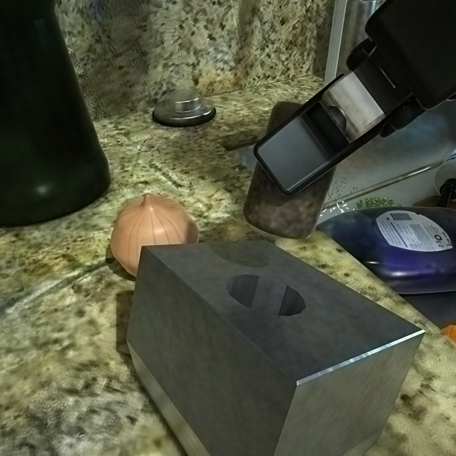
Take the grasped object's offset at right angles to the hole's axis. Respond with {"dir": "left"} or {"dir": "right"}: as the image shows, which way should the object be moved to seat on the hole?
{"dir": "right"}
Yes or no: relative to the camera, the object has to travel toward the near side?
Yes
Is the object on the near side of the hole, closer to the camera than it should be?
No
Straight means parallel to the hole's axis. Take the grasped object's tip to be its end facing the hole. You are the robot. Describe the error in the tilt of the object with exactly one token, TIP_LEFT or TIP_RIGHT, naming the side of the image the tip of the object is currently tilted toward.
TIP_LEFT
